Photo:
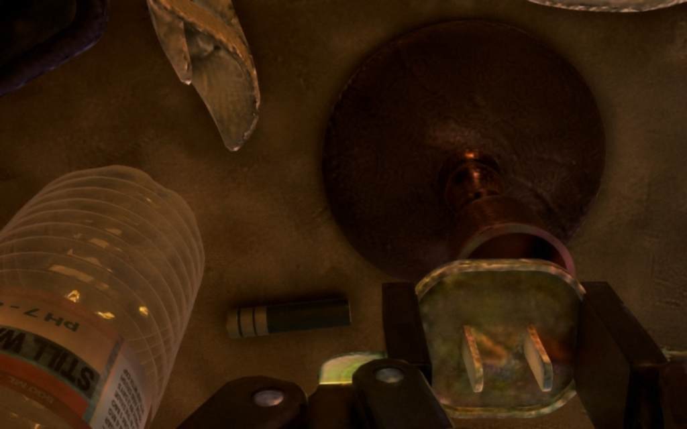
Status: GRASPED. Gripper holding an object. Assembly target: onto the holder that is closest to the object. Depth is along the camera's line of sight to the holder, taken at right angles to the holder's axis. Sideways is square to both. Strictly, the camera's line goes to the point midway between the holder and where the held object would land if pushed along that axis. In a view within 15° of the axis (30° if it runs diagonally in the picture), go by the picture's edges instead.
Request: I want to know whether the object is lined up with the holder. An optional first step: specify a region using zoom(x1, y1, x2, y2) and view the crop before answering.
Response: zoom(280, 109, 600, 429)
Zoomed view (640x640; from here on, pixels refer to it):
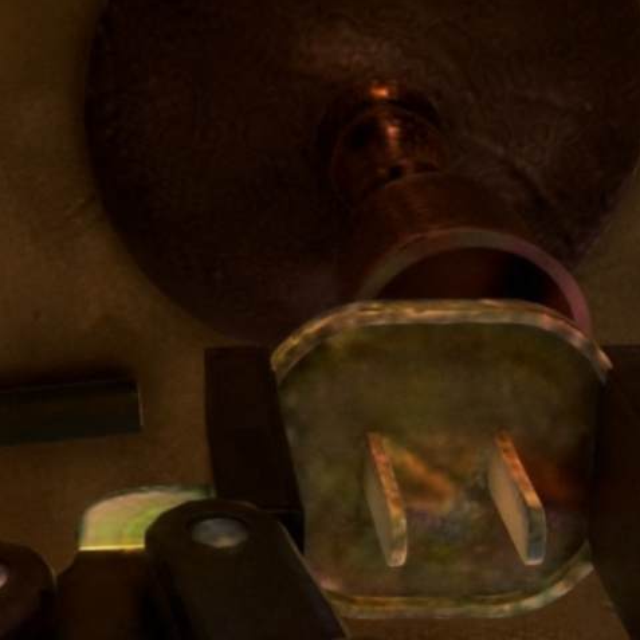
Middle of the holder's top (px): (466, 347)
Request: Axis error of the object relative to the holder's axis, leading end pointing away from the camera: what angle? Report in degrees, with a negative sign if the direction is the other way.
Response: 4
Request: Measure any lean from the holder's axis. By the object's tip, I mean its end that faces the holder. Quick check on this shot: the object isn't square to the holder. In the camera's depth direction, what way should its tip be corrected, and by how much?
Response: Toward the camera, 4°
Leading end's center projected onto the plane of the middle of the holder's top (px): (389, 333)
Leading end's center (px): (431, 454)
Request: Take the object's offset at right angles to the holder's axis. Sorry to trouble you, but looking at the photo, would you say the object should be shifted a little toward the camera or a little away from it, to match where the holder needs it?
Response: away
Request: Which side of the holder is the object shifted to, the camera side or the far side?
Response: The camera side, 5.3 mm.
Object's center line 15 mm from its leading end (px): (459, 524)
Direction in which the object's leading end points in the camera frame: [0.00, -0.30, 0.96]
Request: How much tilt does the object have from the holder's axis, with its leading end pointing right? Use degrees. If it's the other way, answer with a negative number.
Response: -1
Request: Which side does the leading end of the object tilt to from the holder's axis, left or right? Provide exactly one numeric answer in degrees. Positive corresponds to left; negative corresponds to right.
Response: 1
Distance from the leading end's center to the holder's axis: 9.4 mm
